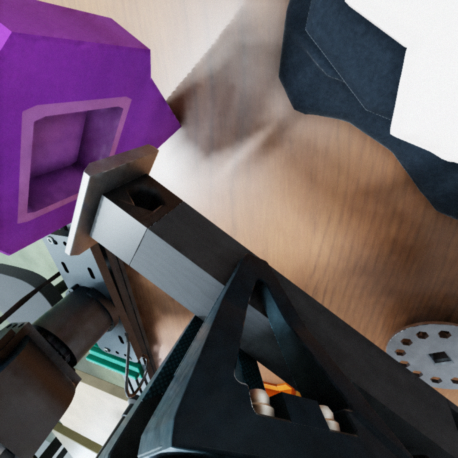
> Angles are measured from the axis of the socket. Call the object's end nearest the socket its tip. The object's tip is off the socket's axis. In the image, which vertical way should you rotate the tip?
Up
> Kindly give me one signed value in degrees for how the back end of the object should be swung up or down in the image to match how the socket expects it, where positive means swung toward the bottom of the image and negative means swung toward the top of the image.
+1.7°
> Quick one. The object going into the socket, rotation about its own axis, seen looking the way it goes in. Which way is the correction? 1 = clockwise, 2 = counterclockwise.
2
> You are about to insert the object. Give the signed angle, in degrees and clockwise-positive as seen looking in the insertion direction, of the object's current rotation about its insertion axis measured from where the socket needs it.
+2.1°
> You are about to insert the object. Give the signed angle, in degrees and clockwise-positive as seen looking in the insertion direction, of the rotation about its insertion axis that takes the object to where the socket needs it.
-2.1°
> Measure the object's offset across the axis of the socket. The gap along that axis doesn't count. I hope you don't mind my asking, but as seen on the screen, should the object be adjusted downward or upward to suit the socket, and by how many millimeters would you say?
Upward, 4.0 mm
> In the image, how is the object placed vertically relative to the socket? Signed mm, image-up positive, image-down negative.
-4.0 mm
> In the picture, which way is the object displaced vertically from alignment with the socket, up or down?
Down
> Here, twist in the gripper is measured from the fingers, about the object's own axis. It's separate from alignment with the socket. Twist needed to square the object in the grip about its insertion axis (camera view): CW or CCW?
CCW
